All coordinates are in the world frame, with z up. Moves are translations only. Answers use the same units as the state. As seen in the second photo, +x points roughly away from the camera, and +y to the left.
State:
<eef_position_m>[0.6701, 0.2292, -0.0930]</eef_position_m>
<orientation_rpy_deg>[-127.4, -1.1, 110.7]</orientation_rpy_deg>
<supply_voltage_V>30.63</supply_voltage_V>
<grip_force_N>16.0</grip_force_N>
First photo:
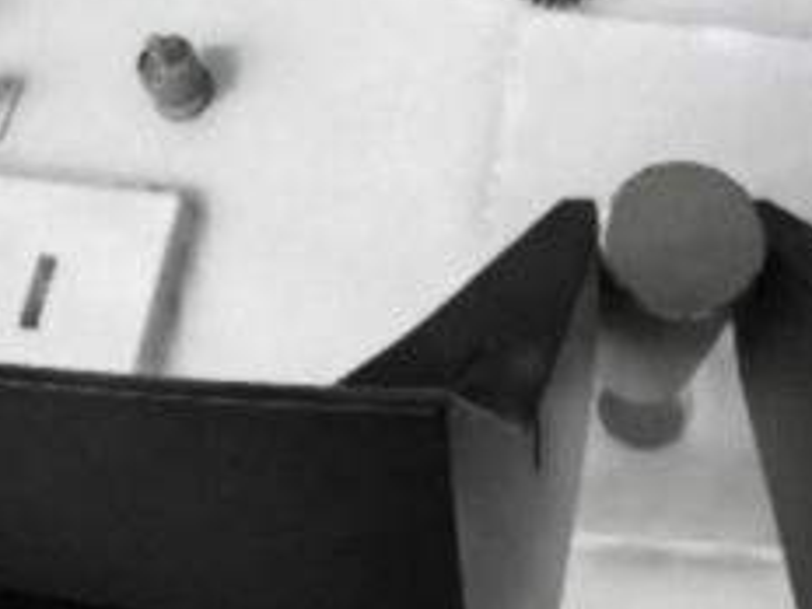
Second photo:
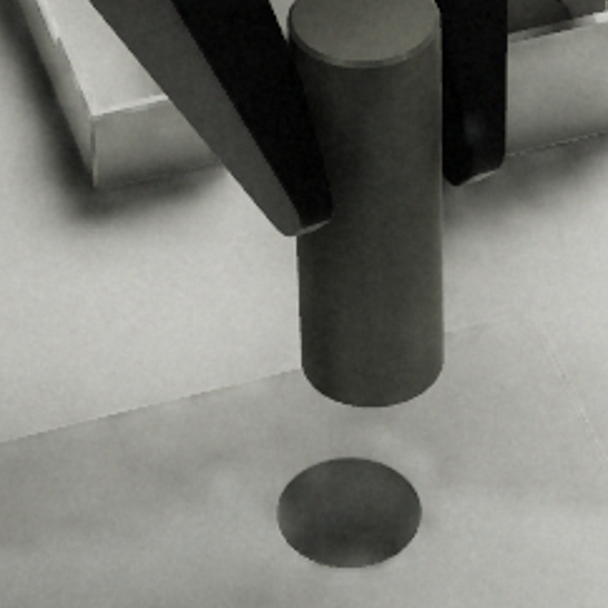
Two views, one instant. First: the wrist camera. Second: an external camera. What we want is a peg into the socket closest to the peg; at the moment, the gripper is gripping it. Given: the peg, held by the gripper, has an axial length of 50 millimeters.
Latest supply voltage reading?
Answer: 30.63 V
